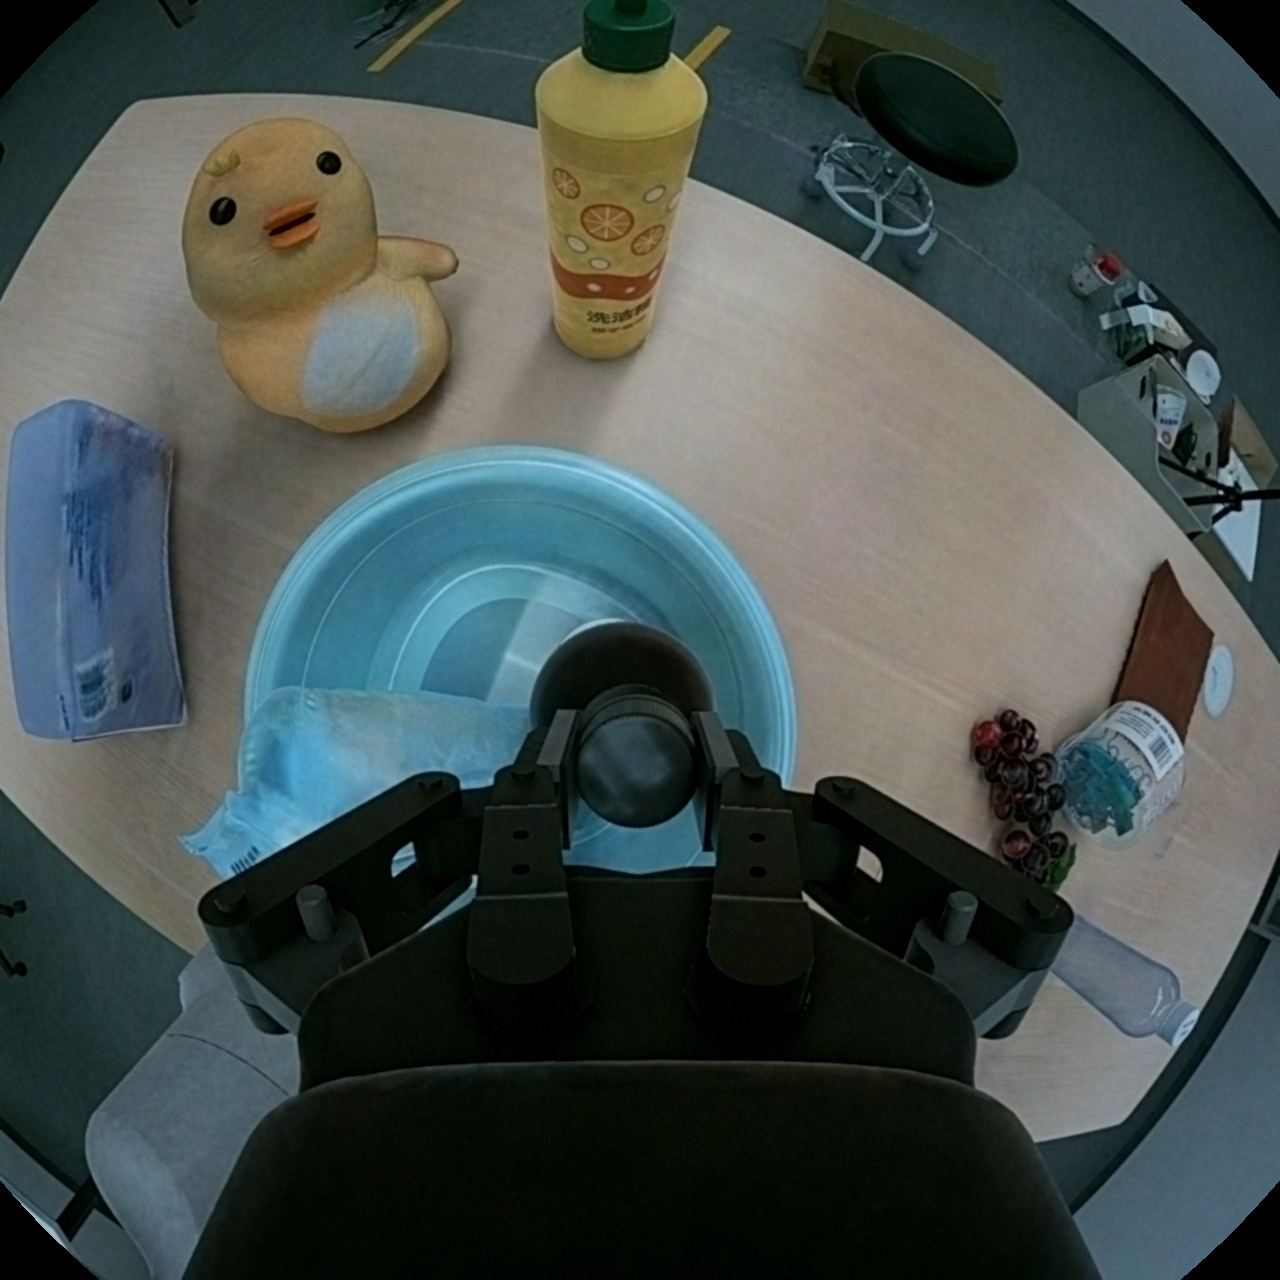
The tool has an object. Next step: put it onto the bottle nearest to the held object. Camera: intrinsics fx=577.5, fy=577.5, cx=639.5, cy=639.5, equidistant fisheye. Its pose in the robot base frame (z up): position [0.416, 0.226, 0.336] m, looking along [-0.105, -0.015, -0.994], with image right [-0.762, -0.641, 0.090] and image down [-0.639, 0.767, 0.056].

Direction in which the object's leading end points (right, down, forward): [0.00, -0.14, 0.99]
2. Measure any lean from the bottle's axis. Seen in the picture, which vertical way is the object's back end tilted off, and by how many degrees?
Down, 5°
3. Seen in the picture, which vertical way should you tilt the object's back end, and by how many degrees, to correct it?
Up, 5°
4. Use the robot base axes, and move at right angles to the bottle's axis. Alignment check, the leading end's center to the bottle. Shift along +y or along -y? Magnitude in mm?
0.2 mm +y
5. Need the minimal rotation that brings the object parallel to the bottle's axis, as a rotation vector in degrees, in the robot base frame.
[7, -1, 0]
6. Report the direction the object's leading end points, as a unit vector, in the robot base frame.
[-0.01, -0.12, -0.99]
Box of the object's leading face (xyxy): [579, 694, 695, 803]
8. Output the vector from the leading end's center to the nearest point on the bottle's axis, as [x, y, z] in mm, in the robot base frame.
[0.4, 0.2, 0.0]
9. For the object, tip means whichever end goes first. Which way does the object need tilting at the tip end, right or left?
Left
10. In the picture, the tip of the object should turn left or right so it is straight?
left
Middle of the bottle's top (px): (632, 740)
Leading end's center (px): (637, 750)
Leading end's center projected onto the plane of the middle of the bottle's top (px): (633, 741)
